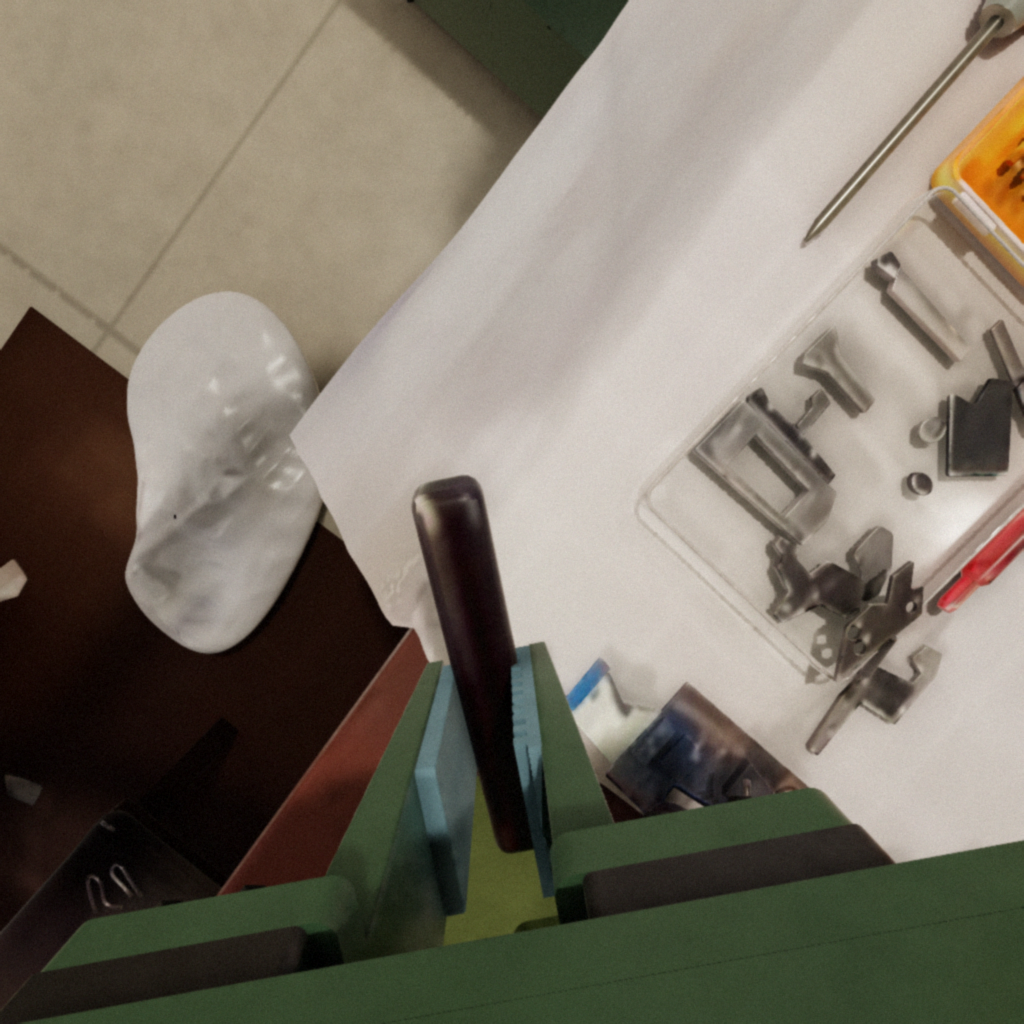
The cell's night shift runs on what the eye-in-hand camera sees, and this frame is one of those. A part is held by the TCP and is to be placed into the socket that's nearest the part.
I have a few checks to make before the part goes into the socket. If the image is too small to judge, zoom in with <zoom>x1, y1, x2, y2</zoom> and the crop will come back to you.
<zoom>300, 634, 690, 1024</zoom>
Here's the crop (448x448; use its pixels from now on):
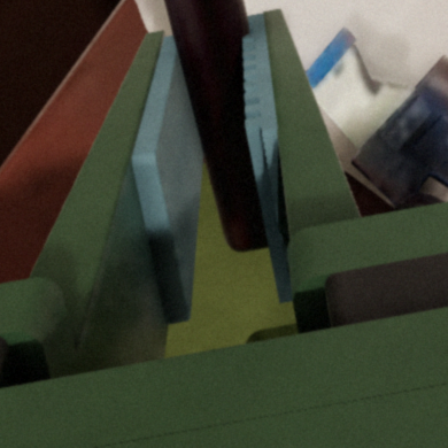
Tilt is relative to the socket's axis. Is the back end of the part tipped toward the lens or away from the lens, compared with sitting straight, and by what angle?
Toward the lens, 16°
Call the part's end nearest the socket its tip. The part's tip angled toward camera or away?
away
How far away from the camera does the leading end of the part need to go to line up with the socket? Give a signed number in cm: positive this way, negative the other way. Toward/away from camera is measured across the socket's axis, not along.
-0.89
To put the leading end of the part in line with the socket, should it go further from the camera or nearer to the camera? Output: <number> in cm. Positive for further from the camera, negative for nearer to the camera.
-0.89
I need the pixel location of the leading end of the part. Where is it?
(258, 235)
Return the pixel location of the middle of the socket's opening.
(281, 348)
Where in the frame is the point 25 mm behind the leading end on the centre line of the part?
(236, 138)
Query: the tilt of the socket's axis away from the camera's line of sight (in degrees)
51
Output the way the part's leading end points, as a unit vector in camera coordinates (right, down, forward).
[0.17, 0.91, 0.38]
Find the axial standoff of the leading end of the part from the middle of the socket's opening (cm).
1.75
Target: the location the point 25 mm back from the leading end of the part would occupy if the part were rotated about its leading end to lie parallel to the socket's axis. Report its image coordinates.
(234, 117)
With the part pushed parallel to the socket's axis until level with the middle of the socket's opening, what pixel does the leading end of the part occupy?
(274, 315)
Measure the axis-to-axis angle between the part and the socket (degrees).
16
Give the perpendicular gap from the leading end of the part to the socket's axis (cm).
0.89
